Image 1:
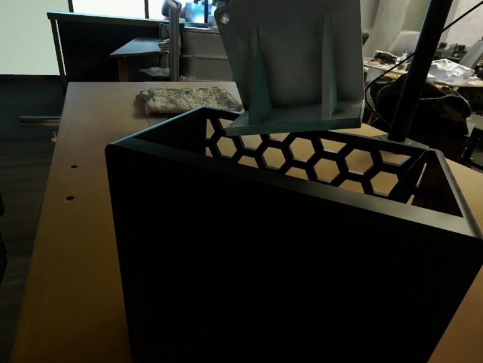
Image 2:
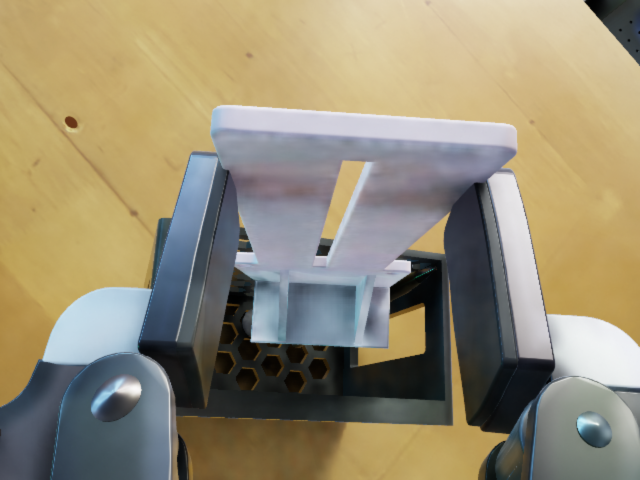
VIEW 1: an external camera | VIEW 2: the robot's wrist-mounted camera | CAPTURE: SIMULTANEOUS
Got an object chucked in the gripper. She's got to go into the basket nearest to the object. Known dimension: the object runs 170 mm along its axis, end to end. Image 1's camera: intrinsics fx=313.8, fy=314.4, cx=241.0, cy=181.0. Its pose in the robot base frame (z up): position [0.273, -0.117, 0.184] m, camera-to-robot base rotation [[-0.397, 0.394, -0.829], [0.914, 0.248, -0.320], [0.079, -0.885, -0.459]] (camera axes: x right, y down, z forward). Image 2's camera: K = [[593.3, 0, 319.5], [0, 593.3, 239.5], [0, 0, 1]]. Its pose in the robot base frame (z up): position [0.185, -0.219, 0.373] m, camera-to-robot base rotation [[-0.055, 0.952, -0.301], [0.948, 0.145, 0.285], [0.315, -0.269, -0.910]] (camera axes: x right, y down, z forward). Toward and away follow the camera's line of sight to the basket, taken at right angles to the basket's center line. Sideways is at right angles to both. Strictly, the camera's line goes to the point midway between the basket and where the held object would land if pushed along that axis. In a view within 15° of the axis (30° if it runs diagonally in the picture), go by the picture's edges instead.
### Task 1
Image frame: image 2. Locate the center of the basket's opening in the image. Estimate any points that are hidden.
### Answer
(313, 316)
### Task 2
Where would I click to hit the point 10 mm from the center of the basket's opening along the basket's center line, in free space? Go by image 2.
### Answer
(321, 312)
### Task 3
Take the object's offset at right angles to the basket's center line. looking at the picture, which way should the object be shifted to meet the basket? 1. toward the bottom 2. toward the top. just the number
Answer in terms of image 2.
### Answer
1
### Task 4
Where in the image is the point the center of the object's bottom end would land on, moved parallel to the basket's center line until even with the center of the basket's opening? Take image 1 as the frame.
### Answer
(292, 144)
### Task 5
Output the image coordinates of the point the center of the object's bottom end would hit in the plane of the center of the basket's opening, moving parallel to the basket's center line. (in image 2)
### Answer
(313, 314)
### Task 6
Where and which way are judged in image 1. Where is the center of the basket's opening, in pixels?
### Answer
(292, 144)
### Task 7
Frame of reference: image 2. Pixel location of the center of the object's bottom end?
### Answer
(321, 310)
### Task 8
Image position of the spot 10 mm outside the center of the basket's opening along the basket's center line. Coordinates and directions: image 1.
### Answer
(295, 123)
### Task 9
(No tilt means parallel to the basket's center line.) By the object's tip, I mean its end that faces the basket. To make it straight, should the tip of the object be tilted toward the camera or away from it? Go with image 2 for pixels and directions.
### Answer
The tip should be tilted 16° toward the camera.
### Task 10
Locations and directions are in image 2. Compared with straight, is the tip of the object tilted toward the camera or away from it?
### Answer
The tip is tilted 16° away from the camera.
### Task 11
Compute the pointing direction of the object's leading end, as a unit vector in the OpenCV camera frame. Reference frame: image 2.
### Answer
[-0.05, 0.20, 0.98]
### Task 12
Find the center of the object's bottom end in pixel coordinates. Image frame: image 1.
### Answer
(295, 121)
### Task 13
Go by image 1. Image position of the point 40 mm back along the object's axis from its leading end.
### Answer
(283, 19)
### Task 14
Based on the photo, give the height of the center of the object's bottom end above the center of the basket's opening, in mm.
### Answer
10.5 mm
